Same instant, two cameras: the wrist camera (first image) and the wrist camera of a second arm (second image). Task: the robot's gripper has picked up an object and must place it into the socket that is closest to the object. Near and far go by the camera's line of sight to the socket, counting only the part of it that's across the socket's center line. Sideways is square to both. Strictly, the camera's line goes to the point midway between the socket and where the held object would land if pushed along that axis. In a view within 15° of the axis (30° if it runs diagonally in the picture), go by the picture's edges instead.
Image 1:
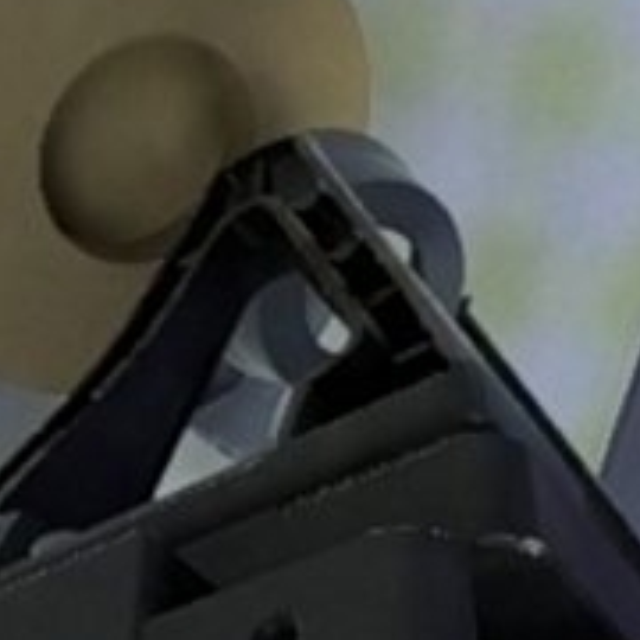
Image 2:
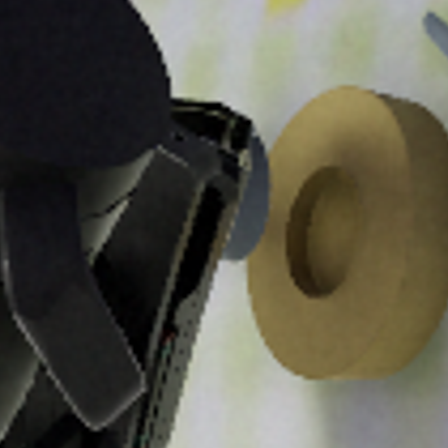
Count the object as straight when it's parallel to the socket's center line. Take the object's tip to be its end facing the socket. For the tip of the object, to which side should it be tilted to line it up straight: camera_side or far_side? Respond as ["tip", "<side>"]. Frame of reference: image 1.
["tip", "camera_side"]

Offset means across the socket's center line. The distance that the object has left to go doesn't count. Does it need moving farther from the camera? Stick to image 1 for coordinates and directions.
No.

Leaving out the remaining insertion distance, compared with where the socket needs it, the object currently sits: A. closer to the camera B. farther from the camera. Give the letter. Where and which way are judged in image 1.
B

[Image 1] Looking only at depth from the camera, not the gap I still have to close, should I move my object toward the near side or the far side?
Toward the near side.
